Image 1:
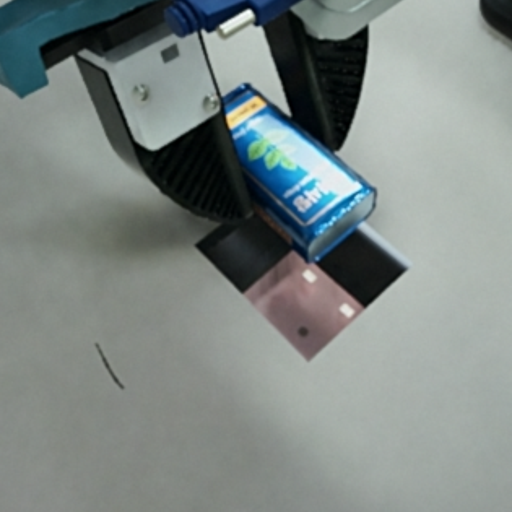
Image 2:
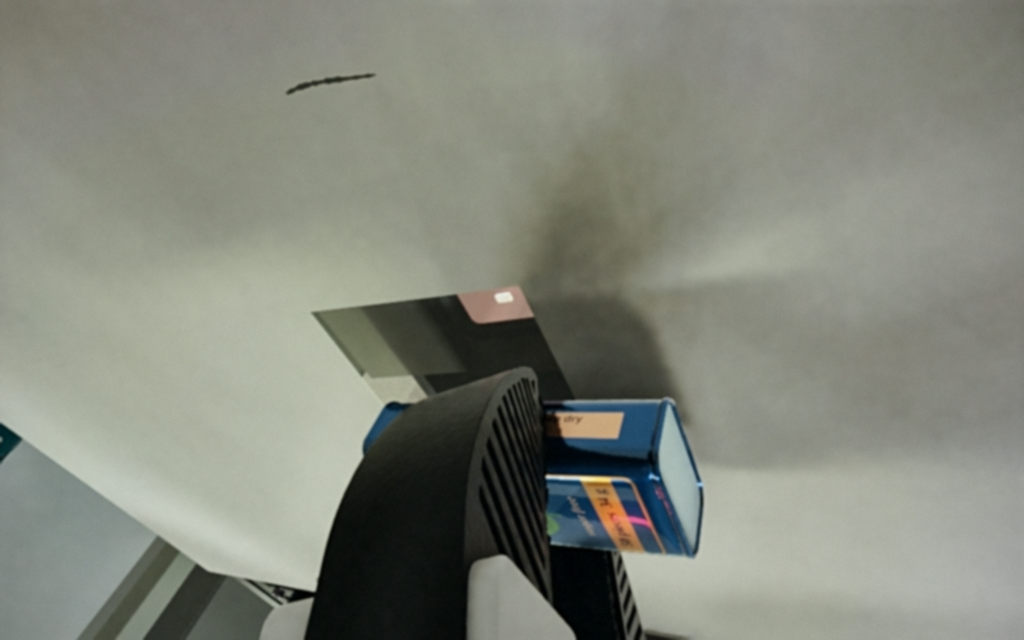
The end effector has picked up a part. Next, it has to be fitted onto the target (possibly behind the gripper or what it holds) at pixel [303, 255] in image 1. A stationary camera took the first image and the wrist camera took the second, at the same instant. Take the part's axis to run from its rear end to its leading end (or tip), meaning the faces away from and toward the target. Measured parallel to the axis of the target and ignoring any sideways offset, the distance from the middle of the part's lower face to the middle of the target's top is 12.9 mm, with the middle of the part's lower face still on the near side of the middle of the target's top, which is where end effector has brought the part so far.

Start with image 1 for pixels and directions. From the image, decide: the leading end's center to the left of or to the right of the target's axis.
left
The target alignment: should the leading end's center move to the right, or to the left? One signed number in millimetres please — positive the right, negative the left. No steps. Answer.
+9.9
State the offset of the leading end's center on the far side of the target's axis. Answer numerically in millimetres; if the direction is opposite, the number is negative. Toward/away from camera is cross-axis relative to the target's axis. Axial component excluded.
+28.6
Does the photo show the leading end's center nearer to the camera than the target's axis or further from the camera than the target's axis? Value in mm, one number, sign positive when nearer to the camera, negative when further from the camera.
-28.6
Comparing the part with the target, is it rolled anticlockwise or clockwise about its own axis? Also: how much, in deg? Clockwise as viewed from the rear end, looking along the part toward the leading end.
0 degrees
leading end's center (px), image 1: (277, 182)
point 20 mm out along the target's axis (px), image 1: (303, 230)
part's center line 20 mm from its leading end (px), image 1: (276, 154)
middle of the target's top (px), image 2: (453, 378)
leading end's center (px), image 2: (540, 439)
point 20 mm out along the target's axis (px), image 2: (425, 432)
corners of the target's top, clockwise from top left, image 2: (308, 311), (518, 283), (599, 444), (409, 440)
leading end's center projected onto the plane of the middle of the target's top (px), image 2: (552, 402)
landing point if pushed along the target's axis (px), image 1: (278, 198)
